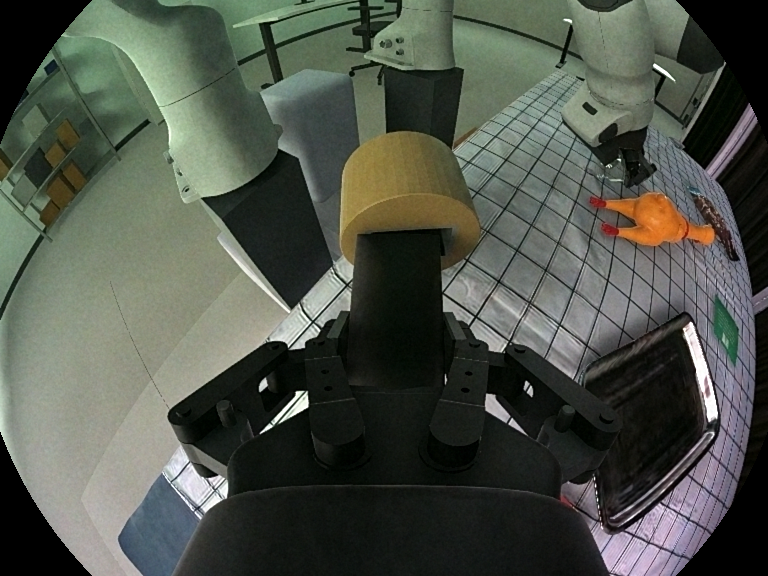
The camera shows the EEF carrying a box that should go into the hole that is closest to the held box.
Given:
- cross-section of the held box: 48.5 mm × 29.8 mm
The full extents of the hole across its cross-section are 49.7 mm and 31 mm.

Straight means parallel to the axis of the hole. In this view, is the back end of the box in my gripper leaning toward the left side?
Yes
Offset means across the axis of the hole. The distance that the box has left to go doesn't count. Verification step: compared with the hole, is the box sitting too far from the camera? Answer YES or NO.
NO
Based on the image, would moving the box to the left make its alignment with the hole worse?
Yes
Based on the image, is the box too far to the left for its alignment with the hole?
Yes
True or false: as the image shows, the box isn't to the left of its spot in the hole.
False
